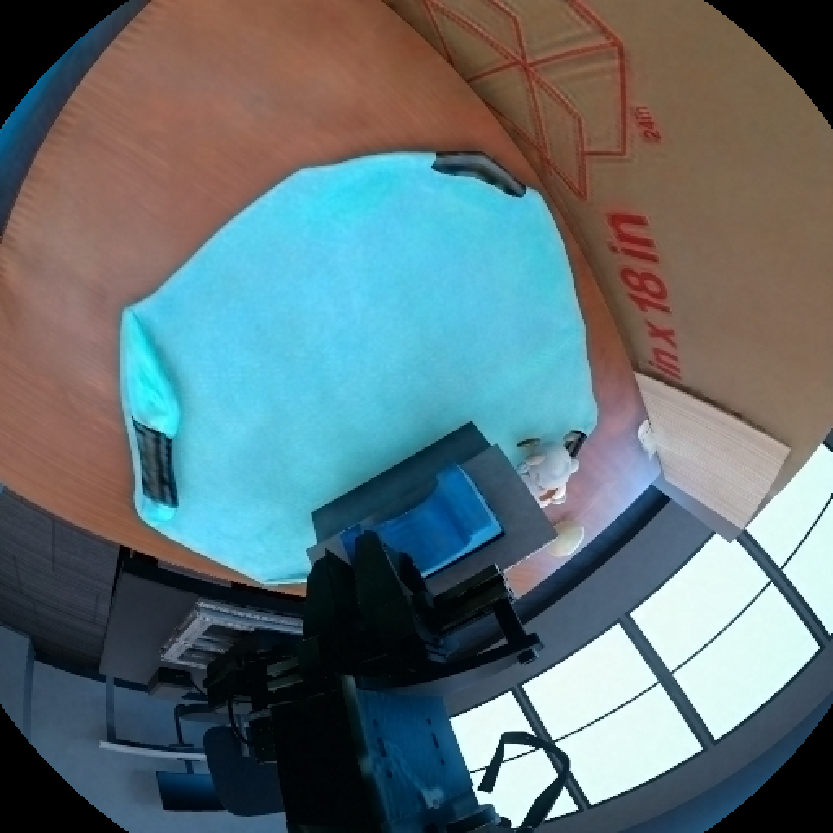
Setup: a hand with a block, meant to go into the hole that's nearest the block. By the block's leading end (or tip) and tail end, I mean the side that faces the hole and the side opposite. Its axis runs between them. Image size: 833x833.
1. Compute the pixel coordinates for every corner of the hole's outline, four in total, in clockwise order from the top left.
(367, 540), (474, 480), (507, 534), (393, 596)
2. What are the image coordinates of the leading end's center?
(432, 538)
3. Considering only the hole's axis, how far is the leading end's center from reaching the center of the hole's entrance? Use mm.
Can't tell exactly from nearly end-on: about 2 to 20 mm. A look from the side would settle it.
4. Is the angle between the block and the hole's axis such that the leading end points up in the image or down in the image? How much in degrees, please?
Up, 1.5°
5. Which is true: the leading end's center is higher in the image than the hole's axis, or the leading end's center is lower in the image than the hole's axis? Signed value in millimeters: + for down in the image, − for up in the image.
0.0
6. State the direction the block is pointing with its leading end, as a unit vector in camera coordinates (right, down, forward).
[0.34, 0.42, 0.84]
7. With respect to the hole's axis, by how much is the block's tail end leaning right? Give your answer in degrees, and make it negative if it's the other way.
-6.1
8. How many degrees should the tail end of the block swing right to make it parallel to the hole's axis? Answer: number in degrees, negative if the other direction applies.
6.1
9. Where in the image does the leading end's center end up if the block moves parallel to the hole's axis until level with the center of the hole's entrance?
(434, 539)
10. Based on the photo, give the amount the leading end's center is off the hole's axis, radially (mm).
0.1 mm
